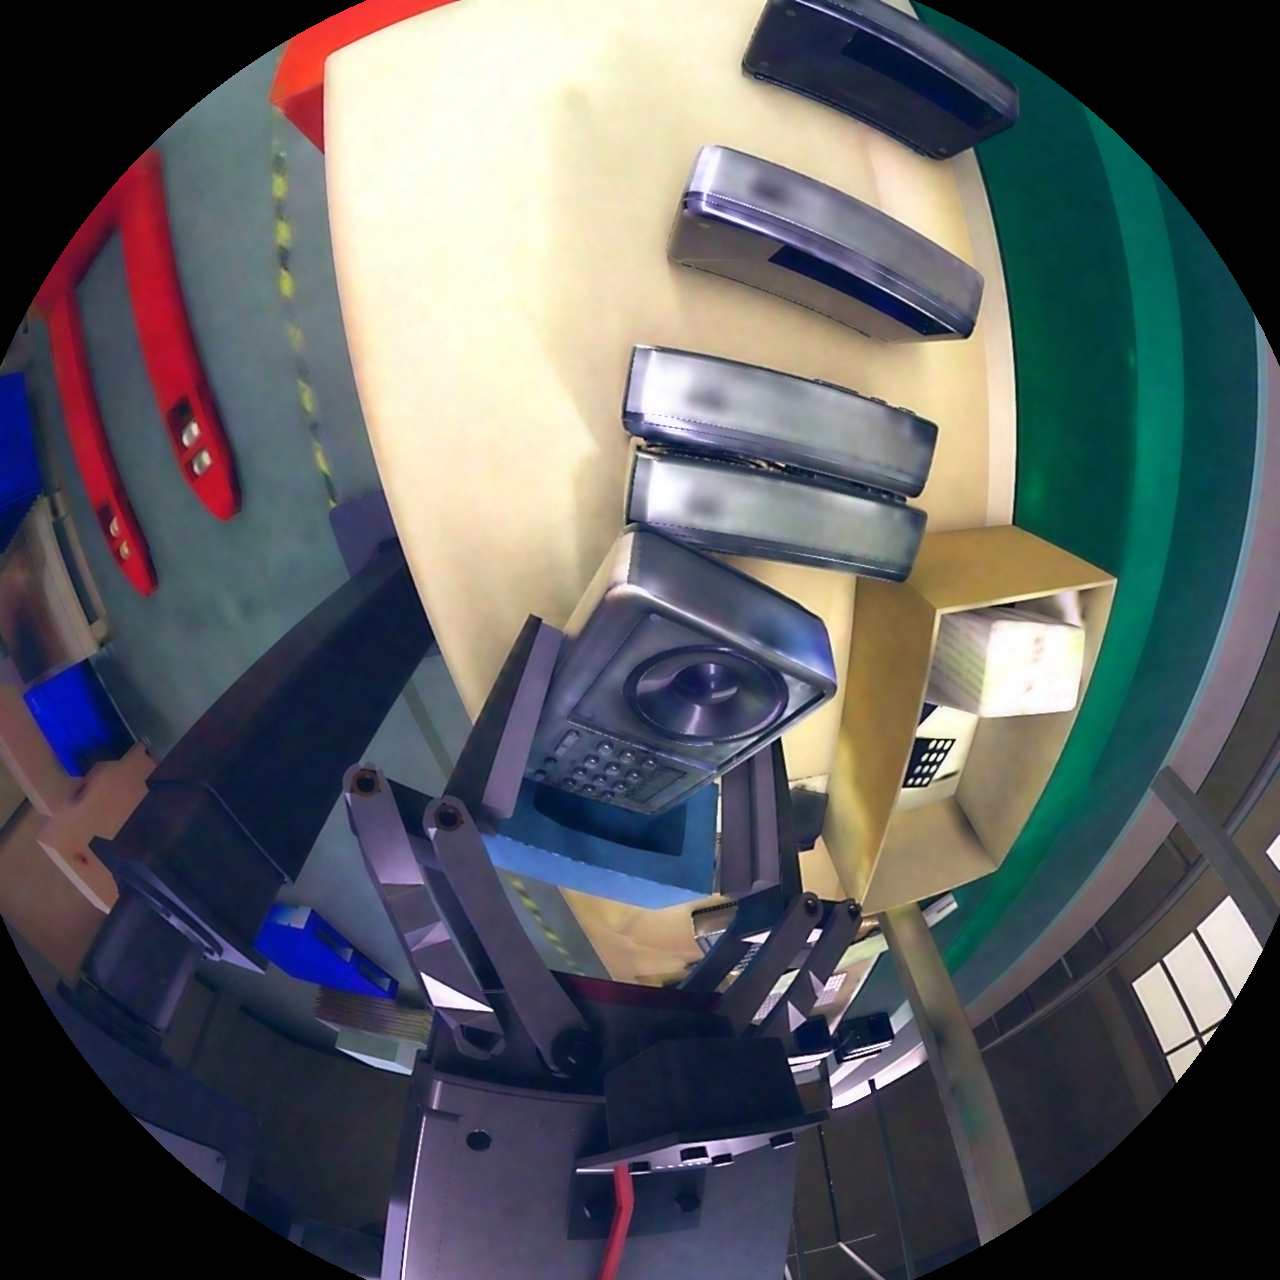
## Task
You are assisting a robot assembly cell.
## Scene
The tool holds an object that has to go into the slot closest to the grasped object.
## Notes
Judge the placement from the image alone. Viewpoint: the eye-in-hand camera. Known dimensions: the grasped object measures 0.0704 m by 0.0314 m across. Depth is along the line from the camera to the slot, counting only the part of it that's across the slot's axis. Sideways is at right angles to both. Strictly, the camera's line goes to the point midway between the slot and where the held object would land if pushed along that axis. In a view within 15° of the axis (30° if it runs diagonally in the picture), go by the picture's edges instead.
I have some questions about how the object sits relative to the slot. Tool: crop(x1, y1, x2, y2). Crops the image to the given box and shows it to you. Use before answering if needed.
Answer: crop(250, 620, 820, 1190)
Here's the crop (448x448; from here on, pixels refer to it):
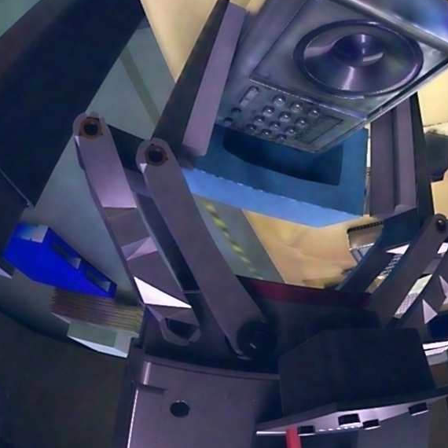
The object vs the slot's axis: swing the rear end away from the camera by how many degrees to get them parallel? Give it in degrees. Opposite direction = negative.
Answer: 0
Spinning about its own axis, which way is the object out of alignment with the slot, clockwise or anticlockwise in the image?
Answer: It's out anticlockwise.
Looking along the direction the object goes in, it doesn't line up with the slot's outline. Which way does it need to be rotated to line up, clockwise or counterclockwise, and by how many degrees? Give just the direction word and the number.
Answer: clockwise 2
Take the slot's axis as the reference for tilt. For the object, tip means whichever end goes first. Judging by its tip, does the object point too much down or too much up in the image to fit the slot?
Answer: down
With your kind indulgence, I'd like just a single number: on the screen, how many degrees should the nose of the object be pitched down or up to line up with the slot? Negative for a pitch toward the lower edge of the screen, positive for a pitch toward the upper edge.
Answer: +2°
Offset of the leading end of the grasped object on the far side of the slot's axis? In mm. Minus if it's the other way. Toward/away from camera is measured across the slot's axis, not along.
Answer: -5.1
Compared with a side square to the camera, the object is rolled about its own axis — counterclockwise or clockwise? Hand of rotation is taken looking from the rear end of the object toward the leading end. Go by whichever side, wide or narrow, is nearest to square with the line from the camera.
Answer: counterclockwise
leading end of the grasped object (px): x=263, y=116
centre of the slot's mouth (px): x=287, y=146
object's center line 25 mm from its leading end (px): x=282, y=97
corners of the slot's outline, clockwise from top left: x=234, y=97, x=344, y=138, x=339, y=190, x=219, y=152
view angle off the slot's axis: 32°
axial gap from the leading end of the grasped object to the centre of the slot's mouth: 7.7 mm
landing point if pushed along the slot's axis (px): x=257, y=121
